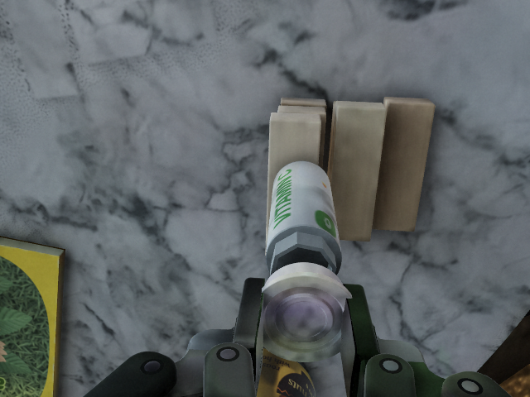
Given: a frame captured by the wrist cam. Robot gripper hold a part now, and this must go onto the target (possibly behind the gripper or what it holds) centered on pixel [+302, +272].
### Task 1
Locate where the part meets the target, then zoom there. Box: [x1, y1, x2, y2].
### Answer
[210, 190, 370, 350]
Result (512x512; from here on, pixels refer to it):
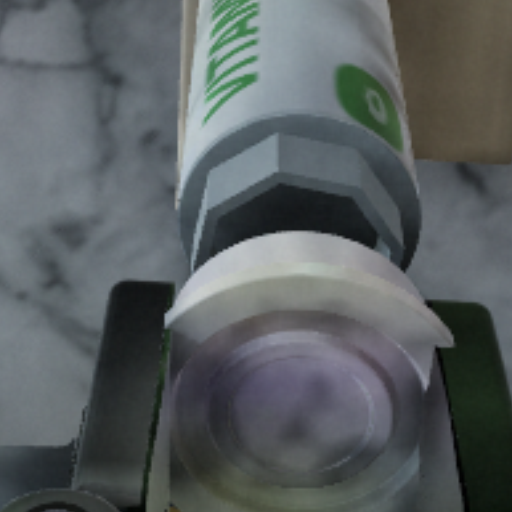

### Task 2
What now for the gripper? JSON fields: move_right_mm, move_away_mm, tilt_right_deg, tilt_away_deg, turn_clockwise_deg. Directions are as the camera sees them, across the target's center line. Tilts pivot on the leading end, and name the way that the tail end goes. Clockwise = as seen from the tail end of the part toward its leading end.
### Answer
{"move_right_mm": -0.1, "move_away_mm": -5.2, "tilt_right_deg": 0, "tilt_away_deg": -2, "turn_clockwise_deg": 0}
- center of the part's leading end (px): [299, 342]
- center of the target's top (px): [296, 265]
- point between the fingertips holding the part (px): [298, 365]
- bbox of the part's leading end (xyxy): [166, 228, 432, 448]
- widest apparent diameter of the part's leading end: 267 px
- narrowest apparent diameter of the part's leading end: 219 px
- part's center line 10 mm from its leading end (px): [300, 400]
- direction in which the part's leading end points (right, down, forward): [0.06, -0.43, 0.90]
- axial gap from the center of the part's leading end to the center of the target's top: 7 mm
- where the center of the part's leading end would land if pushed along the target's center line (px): [298, 305]
